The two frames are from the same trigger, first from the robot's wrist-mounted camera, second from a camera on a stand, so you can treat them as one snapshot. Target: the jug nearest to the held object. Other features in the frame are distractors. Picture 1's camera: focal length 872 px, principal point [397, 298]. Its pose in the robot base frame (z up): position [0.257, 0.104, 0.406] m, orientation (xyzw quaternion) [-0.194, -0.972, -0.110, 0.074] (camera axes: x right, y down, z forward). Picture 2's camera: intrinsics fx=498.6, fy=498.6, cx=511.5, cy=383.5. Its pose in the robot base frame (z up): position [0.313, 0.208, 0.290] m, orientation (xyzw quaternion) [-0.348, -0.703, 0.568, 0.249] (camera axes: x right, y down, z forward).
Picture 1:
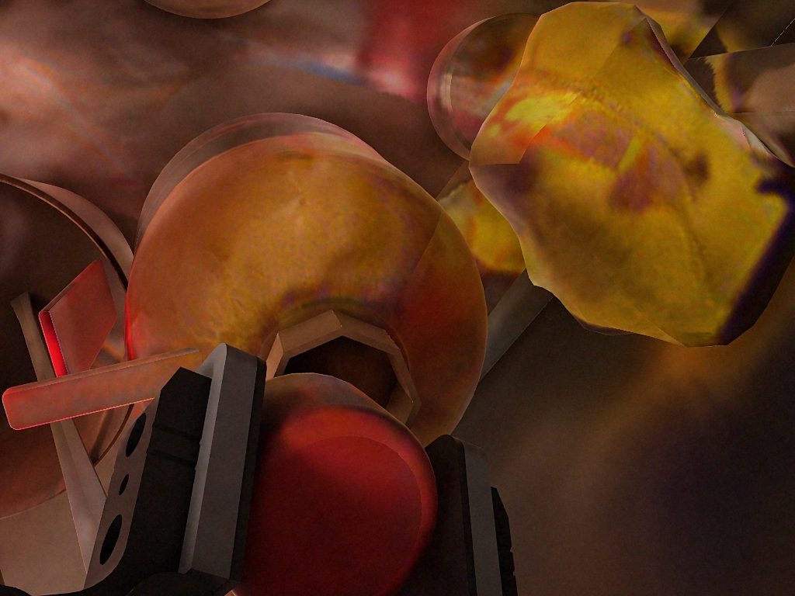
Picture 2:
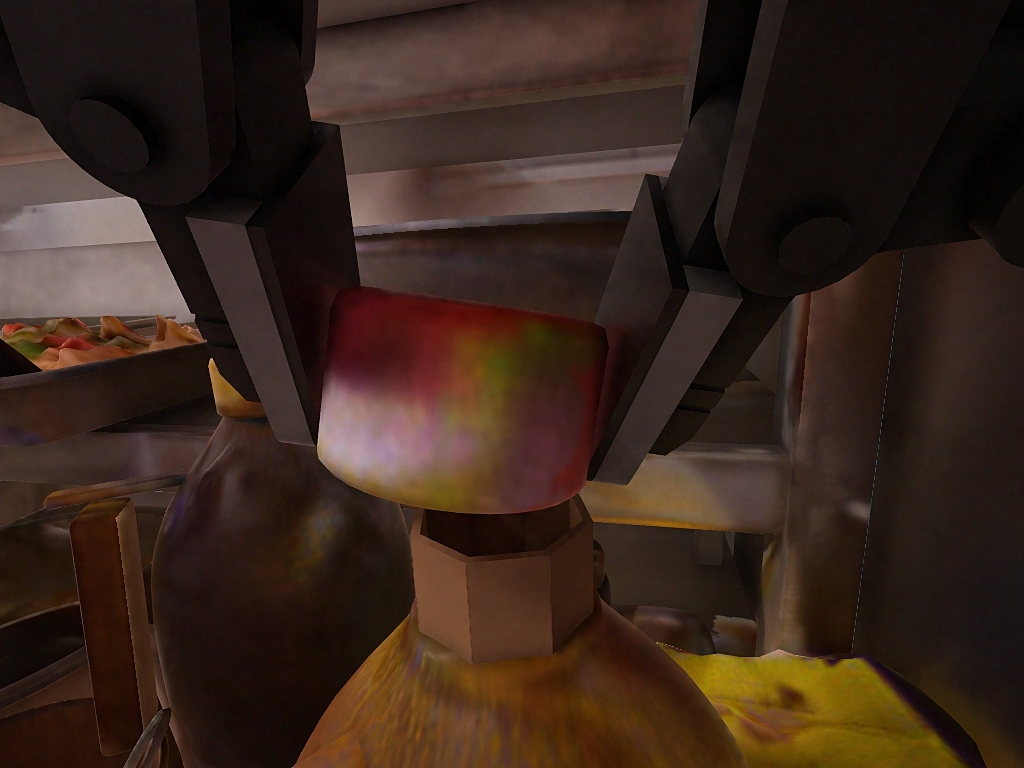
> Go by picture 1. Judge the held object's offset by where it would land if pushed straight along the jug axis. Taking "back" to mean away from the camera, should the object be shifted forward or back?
forward
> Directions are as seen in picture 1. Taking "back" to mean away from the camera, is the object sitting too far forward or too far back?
too far back
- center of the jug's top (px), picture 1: [342, 407]
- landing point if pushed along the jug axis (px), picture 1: [289, 445]
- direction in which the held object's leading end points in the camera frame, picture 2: [-0.15, 0.98, 0.13]
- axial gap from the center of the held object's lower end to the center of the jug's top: 13 mm
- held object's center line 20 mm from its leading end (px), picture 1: [333, 520]
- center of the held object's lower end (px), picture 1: [294, 471]
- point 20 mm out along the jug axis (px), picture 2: [493, 392]
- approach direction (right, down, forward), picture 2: [0.05, 0.97, 0.23]
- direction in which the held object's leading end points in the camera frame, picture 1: [-0.40, -0.19, 0.90]
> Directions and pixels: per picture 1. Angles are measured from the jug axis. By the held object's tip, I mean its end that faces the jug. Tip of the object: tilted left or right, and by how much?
Left by 12°
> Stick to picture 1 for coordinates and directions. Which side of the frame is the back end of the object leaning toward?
Right
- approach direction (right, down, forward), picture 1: [-0.19, -0.18, 0.96]
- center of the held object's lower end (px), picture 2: [454, 464]
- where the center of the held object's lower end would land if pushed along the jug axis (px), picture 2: [461, 548]
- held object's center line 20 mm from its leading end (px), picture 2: [475, 319]
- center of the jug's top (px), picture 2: [500, 510]
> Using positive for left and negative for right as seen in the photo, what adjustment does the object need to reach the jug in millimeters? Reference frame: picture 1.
-11 mm
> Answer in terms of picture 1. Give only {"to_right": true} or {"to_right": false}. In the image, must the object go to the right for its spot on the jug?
{"to_right": true}
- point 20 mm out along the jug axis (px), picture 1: [357, 444]
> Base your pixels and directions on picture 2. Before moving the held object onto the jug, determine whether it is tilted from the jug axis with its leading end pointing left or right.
left
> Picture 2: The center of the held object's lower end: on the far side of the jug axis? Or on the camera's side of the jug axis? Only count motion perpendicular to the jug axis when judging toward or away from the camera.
camera's side
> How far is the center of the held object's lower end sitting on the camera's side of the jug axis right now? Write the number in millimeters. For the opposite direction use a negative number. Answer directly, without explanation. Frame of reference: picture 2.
10
